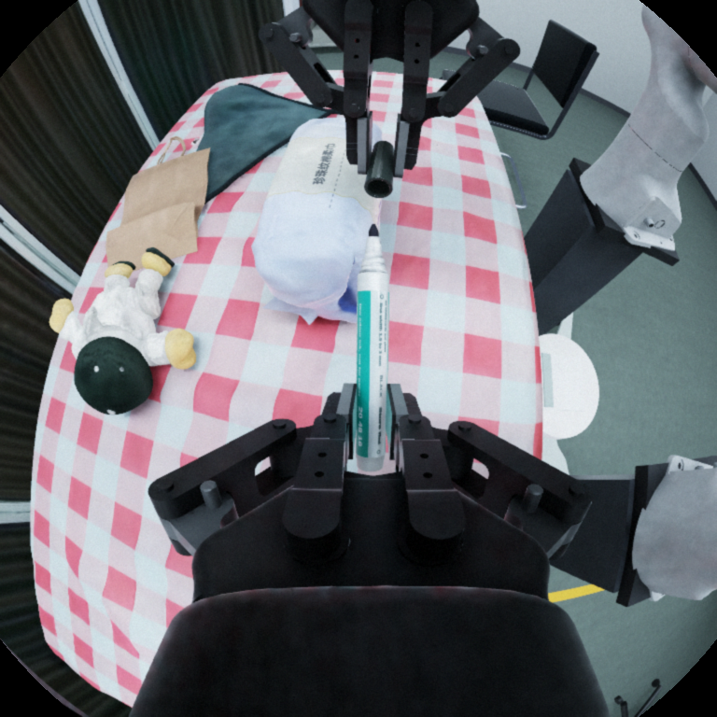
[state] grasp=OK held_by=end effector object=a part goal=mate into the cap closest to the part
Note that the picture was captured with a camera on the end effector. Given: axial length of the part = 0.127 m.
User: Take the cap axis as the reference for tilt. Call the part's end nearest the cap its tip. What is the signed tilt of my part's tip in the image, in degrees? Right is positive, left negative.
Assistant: -6°
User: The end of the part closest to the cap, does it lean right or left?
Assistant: It leans left.
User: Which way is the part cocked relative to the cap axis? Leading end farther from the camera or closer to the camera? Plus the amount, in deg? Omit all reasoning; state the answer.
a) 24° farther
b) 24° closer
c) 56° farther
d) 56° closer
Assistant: b
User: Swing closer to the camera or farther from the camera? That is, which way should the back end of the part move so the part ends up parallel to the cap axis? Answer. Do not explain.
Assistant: Closer
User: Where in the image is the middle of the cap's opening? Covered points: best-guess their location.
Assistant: [378, 188]
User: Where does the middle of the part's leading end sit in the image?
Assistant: [373, 224]
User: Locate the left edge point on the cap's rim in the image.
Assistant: [367, 187]
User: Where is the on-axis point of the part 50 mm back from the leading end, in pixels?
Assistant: [372, 321]
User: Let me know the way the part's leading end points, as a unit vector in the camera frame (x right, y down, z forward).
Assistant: [0.01, -0.99, -0.10]
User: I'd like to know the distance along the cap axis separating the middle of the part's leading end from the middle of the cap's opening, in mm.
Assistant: 30.7 mm
